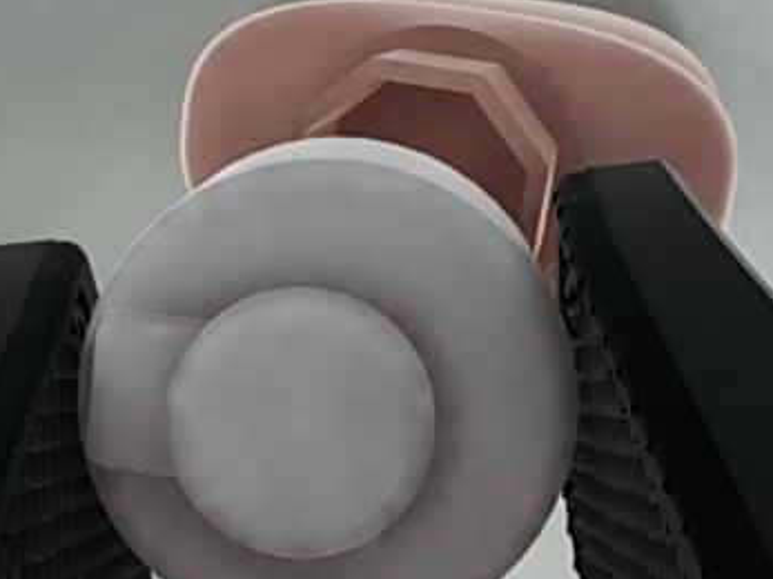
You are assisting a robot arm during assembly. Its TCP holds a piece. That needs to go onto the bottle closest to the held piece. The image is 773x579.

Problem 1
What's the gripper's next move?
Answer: Tilt the piece's rear end 8 degrees left, pivoting on its leading end. Move the piece 1.4 mm right and 6.6 mm up in the image. Then slide it straight on.
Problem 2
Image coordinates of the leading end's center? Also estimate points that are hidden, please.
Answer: (340, 349)
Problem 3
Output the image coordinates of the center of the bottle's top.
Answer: (406, 198)
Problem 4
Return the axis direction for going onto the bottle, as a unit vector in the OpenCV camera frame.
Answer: [0.21, -0.22, 0.95]
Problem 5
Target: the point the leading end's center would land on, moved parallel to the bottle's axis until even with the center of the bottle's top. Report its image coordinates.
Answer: (386, 289)
